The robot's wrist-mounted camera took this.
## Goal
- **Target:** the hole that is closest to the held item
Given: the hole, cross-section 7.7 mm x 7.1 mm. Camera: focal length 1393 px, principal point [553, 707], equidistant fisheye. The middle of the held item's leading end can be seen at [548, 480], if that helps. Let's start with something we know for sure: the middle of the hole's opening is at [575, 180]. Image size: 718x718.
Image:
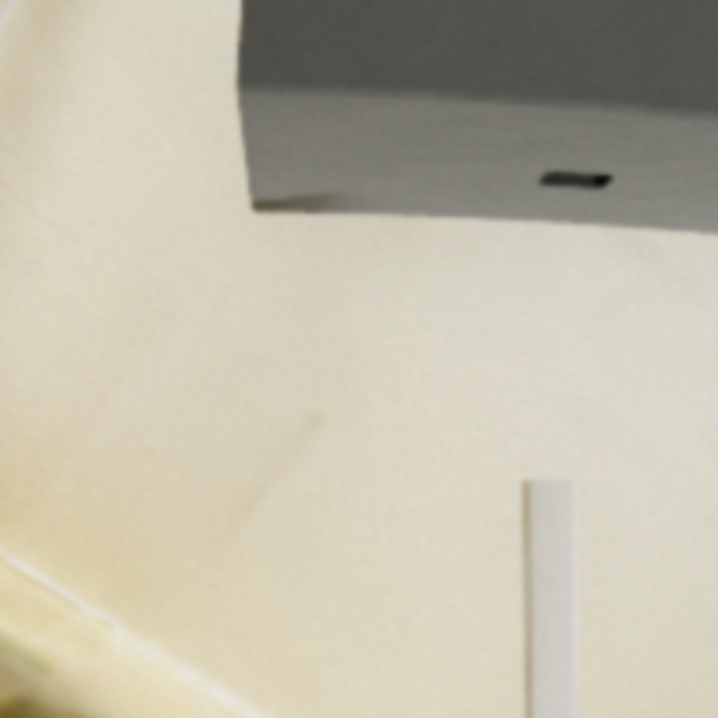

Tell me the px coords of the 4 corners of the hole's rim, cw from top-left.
[547, 171], [616, 176], [601, 189], [535, 184]

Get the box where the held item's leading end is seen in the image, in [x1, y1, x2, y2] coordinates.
[520, 480, 577, 480]

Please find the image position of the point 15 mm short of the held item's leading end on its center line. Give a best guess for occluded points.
[550, 621]

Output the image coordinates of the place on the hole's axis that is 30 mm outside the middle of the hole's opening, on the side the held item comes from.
[568, 443]

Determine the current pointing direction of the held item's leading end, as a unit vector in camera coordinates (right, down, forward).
[-0.01, -0.99, -0.16]

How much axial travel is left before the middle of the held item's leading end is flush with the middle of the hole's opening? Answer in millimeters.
34.3 mm

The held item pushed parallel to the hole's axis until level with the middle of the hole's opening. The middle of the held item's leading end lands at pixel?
[556, 164]

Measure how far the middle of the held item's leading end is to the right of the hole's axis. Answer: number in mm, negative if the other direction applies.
-2.1

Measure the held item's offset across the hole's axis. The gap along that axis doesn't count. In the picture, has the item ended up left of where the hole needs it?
Yes

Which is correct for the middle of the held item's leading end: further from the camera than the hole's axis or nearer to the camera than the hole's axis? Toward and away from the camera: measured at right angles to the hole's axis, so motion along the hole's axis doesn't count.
Nearer

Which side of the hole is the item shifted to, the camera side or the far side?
The camera side, 7.4 mm.

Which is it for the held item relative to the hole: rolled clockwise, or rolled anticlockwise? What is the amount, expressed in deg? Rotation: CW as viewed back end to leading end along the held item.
Unclear from this view: somewhere between 22 degrees clockwise and 11 degrees anticlockwise. I'd look again from closer, or from another side.

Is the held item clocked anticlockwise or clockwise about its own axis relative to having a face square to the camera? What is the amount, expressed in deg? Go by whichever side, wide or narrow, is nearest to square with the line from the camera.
Unclear from this view: probably between 30 degrees clockwise and 3 degrees anticlockwise. I'd look again from closer, or from another side.

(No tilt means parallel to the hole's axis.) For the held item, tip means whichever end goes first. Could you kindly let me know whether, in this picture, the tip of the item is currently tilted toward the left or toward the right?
The tip is tilted toward the left.

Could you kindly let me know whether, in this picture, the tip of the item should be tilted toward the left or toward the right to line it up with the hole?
The tip should be tilted toward the right.
